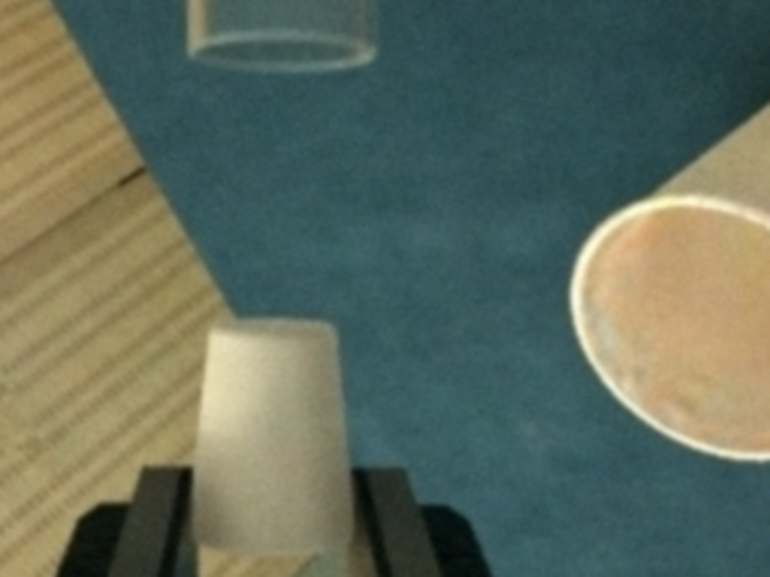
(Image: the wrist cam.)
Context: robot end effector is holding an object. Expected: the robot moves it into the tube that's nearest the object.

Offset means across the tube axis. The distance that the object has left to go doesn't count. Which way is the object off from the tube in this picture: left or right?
left
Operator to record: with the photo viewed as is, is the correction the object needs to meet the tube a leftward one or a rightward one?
Rightward
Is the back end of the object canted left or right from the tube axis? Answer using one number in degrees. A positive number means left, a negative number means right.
0
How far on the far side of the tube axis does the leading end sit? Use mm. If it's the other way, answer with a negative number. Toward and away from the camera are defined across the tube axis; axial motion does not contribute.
8.2
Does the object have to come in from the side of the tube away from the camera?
Yes
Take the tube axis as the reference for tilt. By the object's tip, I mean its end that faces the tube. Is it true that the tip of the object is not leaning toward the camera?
No
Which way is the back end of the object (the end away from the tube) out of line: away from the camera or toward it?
Away from the camera
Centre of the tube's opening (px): (282, 57)
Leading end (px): (273, 324)
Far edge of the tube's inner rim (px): (282, 71)
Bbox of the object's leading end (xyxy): [209, 317, 337, 332]
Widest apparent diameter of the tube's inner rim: 168 px
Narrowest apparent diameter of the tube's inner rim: 30 px
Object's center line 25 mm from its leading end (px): (270, 525)
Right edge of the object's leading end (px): (337, 325)
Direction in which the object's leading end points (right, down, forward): [0.01, -0.98, -0.19]
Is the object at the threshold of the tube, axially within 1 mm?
No
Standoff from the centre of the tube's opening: 29.8 mm
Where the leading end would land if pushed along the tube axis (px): (277, 69)
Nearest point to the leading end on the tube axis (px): (278, 327)
